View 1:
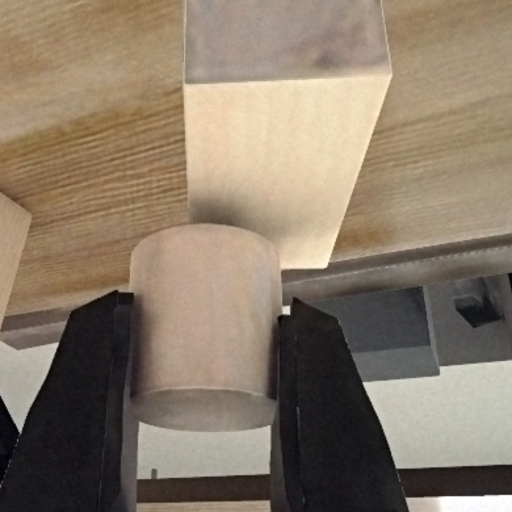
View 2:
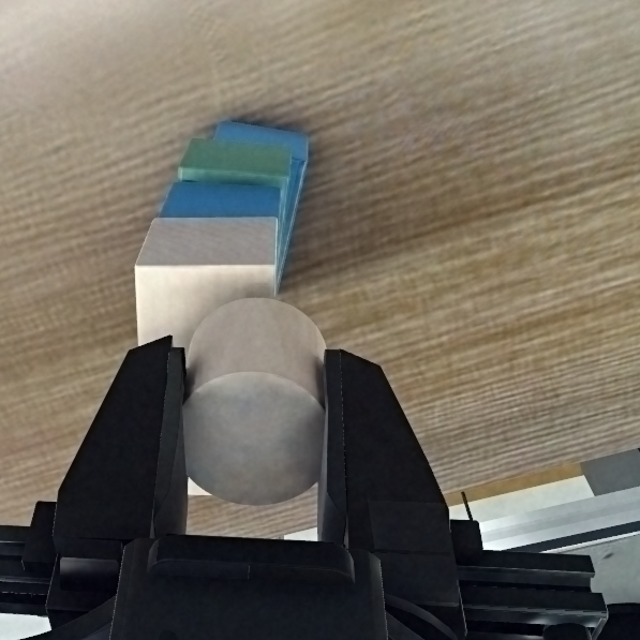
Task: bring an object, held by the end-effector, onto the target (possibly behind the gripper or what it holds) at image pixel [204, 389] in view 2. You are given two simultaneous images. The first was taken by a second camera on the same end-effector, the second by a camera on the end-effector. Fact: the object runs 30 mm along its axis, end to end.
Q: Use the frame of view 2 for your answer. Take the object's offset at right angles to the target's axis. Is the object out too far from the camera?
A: No
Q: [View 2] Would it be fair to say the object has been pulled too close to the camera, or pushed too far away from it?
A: pulled
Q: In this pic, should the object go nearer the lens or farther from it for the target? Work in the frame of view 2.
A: Farther
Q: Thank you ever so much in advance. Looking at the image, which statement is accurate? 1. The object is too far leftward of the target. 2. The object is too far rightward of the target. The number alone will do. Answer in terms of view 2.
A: 2
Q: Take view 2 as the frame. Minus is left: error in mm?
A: 11 mm
